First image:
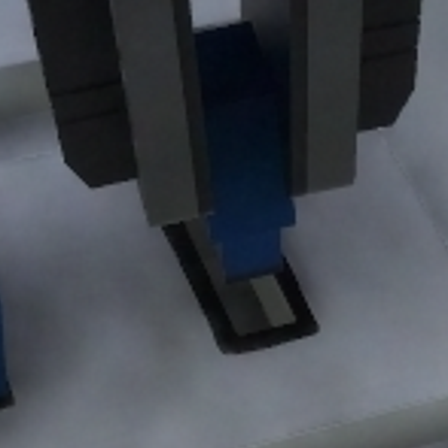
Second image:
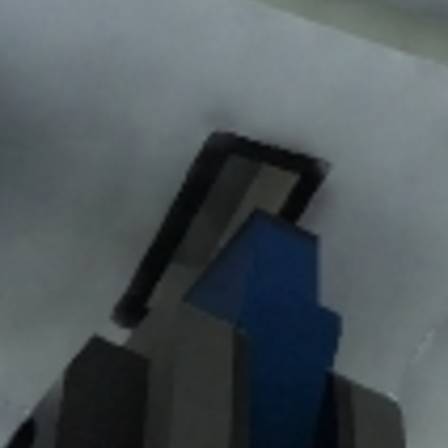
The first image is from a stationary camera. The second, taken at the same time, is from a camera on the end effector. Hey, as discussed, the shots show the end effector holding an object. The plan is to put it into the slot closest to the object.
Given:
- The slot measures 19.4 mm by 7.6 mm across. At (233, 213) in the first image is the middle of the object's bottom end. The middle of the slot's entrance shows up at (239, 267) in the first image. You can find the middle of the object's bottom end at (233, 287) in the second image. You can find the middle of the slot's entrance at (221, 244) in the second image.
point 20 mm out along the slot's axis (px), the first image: (249, 142)
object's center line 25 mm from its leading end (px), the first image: (223, 69)
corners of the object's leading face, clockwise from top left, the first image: (186, 157), (241, 145), (282, 271), (225, 285)
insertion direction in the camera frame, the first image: [-0.03, 0.59, 0.81]
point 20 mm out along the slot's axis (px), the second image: (253, 394)
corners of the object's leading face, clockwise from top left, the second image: (256, 205), (319, 236), (212, 363), (151, 335)
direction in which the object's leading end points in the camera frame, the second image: [-0.02, -0.62, 0.78]
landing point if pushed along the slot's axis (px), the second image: (222, 231)
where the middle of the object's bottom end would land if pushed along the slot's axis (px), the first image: (229, 260)
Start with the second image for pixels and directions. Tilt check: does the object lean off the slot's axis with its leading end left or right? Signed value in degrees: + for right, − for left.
10
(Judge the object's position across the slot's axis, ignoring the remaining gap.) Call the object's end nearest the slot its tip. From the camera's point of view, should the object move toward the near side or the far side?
Toward the far side.
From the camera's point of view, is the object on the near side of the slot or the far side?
The near side.
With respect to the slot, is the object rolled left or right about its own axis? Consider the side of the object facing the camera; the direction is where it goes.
right
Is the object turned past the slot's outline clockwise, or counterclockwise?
clockwise
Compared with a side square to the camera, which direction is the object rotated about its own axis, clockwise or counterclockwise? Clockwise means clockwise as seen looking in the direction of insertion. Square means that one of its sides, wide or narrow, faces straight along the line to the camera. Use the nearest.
clockwise
